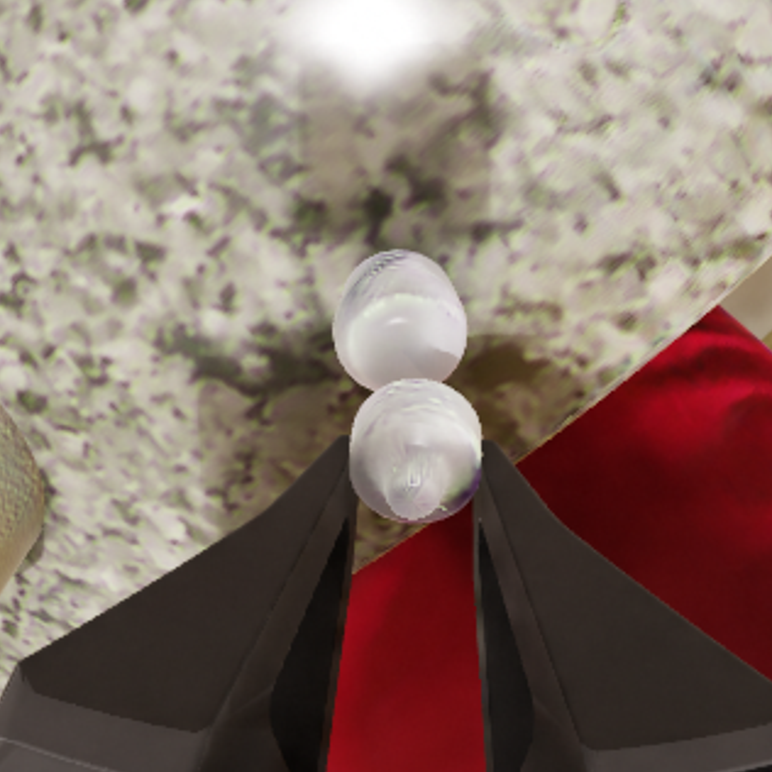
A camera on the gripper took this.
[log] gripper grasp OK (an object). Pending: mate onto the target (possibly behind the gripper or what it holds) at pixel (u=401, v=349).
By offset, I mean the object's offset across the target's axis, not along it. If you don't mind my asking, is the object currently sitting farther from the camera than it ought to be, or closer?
farther

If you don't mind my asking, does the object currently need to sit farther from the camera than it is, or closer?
closer

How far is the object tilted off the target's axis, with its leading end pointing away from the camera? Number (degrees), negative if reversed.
1

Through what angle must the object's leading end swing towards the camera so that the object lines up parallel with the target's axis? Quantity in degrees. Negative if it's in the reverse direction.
1

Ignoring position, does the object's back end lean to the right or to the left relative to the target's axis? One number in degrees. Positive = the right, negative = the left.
-5

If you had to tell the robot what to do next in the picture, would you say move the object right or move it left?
I'd say move it left.

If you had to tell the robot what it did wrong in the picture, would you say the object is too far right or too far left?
I'd say it's too far right.
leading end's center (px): [417, 433]
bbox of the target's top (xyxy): [360, 310, 442, 386]
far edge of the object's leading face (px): [421, 485]
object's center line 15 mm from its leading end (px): [414, 479]
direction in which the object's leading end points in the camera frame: [0.01, -0.25, 0.97]
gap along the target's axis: 22.5 mm
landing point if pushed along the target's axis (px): [412, 380]
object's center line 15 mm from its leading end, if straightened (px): [421, 480]
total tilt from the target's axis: 5°
